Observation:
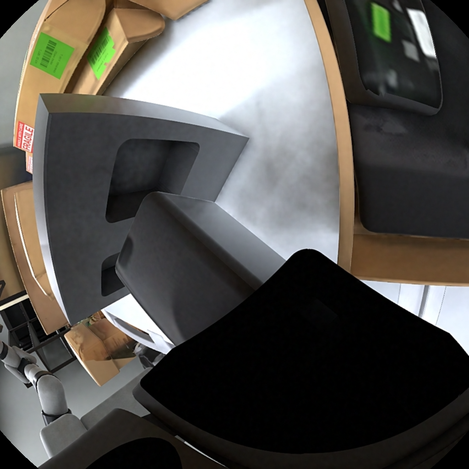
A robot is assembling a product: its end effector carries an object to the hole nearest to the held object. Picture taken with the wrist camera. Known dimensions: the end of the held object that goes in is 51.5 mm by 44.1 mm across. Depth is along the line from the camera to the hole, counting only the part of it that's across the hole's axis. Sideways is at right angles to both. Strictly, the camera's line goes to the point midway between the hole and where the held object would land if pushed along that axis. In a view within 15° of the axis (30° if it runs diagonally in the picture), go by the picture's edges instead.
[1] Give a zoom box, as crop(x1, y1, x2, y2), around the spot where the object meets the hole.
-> crop(40, 50, 310, 320)
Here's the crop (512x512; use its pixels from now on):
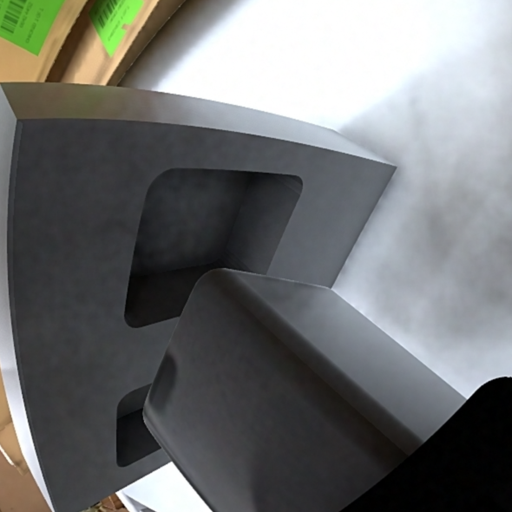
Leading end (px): (235, 343)
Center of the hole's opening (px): (216, 246)
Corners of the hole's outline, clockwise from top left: (153, 167), (309, 176), (257, 295), (121, 333)
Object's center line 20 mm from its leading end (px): (285, 393)
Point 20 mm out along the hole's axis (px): (258, 285)
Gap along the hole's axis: 27 mm
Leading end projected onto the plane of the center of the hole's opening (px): (180, 284)
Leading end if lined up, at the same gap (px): (275, 300)
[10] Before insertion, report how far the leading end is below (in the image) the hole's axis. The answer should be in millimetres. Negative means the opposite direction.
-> +15
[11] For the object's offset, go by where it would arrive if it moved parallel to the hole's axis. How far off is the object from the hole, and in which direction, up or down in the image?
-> 15 mm down
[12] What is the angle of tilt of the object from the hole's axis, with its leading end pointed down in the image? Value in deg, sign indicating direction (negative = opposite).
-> +1
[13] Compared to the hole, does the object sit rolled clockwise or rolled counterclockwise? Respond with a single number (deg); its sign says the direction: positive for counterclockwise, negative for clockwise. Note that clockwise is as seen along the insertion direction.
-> -15
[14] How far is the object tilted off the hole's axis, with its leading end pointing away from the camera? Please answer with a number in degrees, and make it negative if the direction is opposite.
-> +4
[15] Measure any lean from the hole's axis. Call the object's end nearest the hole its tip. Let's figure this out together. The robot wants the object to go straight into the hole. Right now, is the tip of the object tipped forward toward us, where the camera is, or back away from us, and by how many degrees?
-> Back away from us, 4 degrees.
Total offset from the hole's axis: 15 mm
